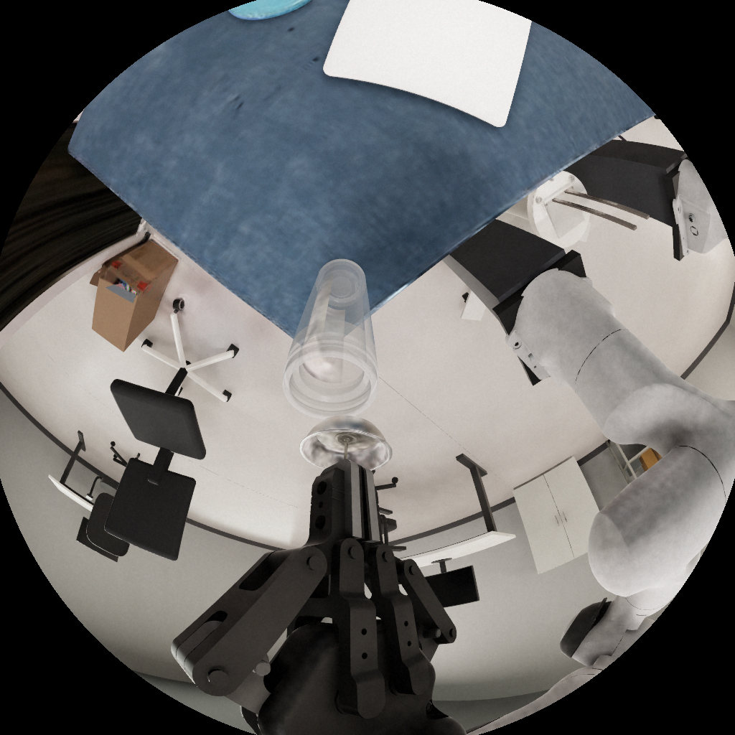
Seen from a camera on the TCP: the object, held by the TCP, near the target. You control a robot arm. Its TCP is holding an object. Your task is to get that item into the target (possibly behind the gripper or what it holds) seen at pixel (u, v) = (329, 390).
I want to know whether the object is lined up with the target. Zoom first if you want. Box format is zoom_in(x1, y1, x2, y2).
zoom_in(240, 290, 450, 500)
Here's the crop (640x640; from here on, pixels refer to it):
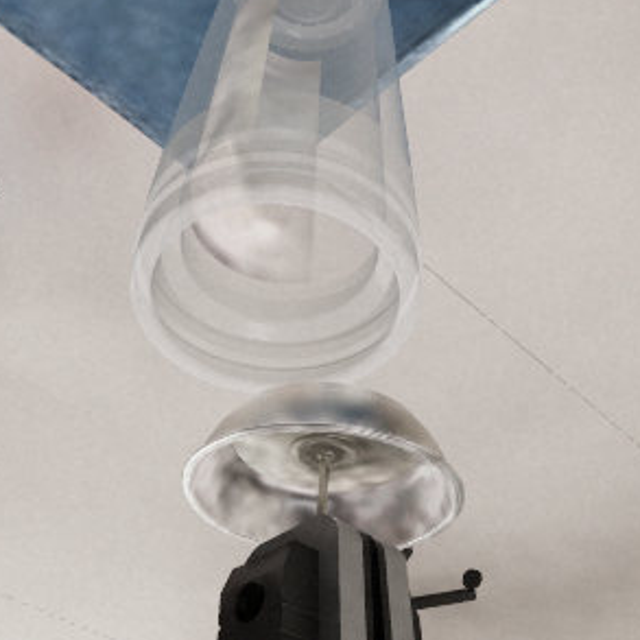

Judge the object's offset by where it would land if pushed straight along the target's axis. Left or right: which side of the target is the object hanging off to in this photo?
right

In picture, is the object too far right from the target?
Yes

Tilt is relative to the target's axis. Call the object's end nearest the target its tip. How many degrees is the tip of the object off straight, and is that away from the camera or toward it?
4°, toward the camera

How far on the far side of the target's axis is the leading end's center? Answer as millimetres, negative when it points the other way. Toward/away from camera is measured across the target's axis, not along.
-4

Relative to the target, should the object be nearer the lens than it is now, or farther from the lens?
Farther

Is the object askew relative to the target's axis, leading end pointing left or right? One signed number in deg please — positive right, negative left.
+4
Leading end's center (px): (327, 428)
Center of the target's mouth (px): (274, 306)
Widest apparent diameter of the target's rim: 252 px
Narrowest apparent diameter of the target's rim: 178 px
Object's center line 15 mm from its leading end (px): (322, 502)
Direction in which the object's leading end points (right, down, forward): [0.01, -0.69, 0.73]
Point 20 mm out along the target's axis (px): (270, 379)
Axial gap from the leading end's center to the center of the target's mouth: 34 mm
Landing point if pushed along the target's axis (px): (326, 294)
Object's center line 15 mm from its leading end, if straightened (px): (328, 500)
